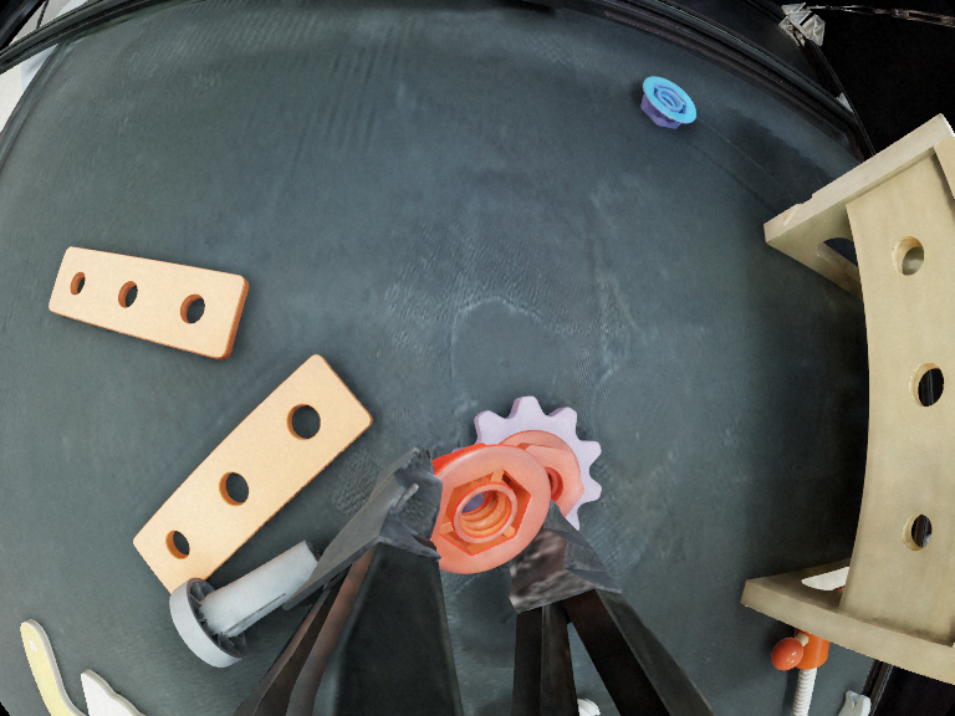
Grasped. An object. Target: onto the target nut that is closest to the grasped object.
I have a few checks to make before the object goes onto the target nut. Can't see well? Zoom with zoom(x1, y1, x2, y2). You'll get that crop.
zoom(280, 240, 670, 630)
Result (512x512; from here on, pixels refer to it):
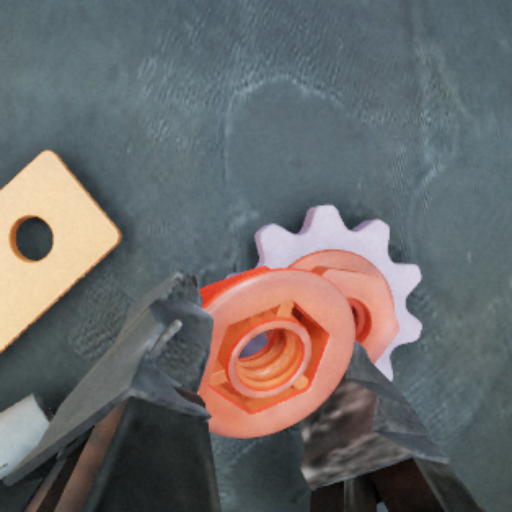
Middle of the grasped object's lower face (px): (244, 329)
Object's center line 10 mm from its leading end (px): (266, 354)
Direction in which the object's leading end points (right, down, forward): [-0.40, -0.18, 0.90]
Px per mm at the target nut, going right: 4.1
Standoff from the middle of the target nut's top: 15 mm
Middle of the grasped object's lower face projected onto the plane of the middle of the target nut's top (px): (235, 317)
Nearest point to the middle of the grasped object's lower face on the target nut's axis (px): (370, 335)

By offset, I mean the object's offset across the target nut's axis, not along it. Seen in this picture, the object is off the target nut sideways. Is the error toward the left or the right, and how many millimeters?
Toward the left, 26 mm

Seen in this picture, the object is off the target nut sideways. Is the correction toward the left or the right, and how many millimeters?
Toward the right, 26 mm

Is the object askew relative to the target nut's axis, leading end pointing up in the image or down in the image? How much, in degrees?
Up, 19°

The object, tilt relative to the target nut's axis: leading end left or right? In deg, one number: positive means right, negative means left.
-15

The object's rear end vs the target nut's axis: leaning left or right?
Right

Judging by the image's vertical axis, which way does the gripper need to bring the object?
Down

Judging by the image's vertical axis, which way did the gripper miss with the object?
Up
